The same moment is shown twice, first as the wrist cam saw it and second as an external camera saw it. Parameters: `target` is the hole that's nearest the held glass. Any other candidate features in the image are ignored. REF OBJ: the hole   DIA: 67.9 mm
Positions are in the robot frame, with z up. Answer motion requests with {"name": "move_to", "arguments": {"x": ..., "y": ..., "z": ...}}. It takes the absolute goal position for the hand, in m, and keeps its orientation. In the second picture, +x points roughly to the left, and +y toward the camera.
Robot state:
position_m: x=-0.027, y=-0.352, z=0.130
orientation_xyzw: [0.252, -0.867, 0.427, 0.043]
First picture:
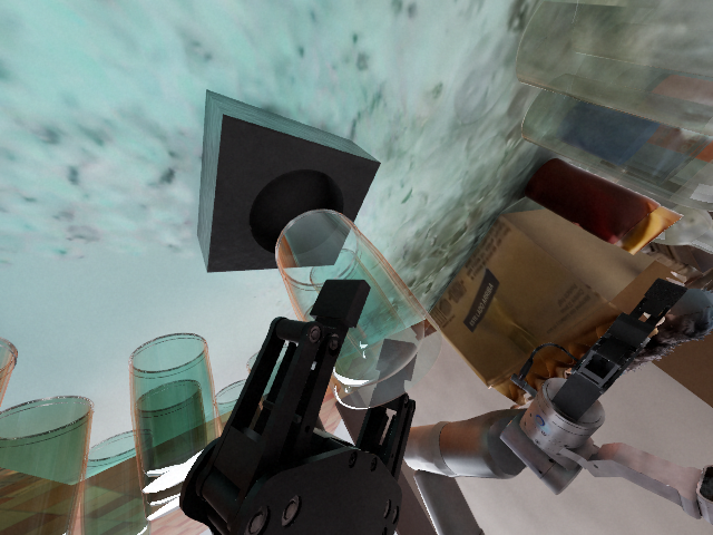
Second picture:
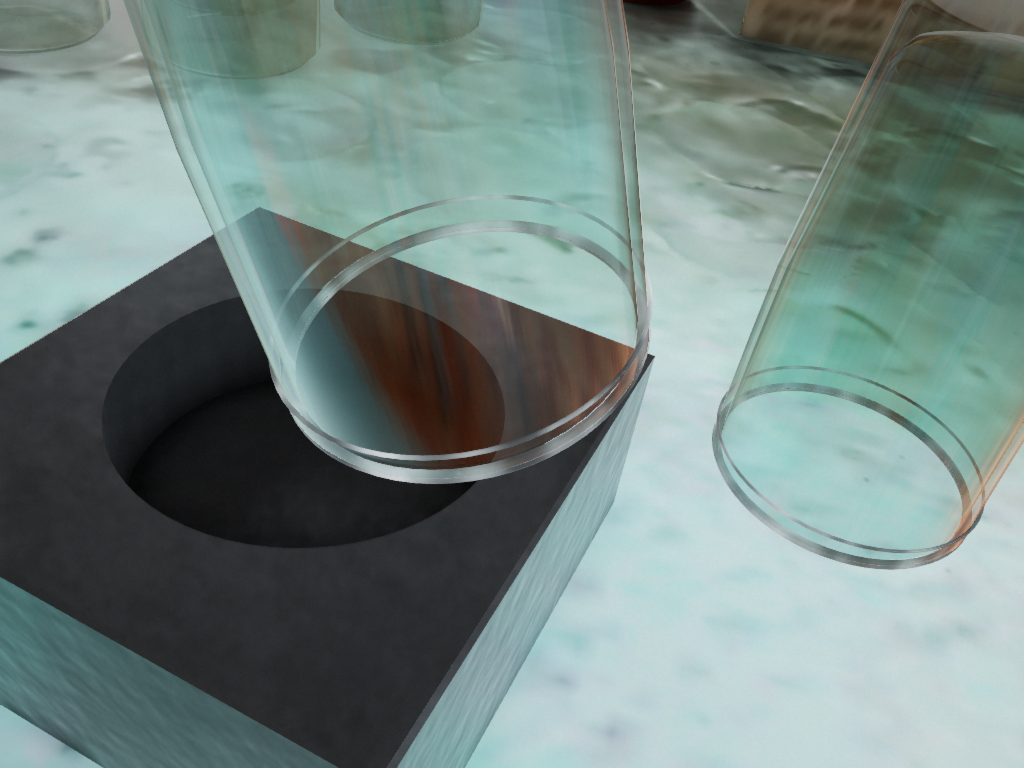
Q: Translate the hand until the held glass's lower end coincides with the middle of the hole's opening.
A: {"name": "move_to", "arguments": {"x": -0.001, "y": -0.346, "z": 0.119}}

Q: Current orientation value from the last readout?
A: [0.252, -0.867, 0.427, 0.043]

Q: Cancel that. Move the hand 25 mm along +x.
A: {"name": "move_to", "arguments": {"x": -0.002, "y": -0.352, "z": 0.130}}
